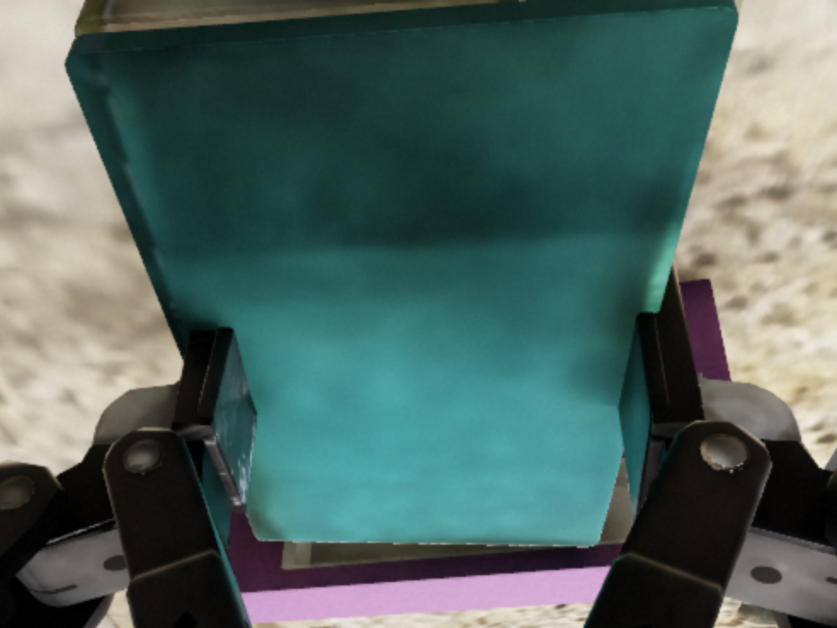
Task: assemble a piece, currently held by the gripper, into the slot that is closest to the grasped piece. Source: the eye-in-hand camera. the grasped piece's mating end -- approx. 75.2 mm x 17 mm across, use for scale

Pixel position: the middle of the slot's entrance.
(455, 515)

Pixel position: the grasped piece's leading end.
(425, 512)

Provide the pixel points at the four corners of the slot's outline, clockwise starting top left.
(301, 495), (627, 461), (636, 538), (294, 566)

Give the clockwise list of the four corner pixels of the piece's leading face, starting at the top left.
(266, 480), (596, 481), (602, 548), (257, 542)

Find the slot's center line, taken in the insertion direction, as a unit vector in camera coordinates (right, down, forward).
[0.31, 0.50, 0.81]

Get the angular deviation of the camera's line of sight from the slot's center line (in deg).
31

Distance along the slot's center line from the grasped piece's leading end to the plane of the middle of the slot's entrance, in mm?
9.6 mm

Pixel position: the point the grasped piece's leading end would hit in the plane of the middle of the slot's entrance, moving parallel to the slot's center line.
(434, 532)

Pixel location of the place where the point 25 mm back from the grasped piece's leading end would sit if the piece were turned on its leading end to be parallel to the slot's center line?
(398, 451)

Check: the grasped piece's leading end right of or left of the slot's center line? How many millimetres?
5.9 mm left

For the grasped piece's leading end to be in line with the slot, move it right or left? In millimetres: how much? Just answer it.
5.9 mm right

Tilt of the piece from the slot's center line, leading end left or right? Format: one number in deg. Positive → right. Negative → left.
-10

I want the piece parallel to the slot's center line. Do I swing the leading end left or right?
Right

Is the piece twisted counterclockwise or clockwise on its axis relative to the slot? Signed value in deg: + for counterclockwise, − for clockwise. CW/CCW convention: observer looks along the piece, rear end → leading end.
-1

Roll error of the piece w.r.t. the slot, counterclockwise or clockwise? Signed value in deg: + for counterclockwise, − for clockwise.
-1

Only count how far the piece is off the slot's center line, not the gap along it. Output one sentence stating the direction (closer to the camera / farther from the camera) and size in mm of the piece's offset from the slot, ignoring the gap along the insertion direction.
The piece is 2.1 mm closer to the camera.

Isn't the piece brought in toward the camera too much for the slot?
Yes
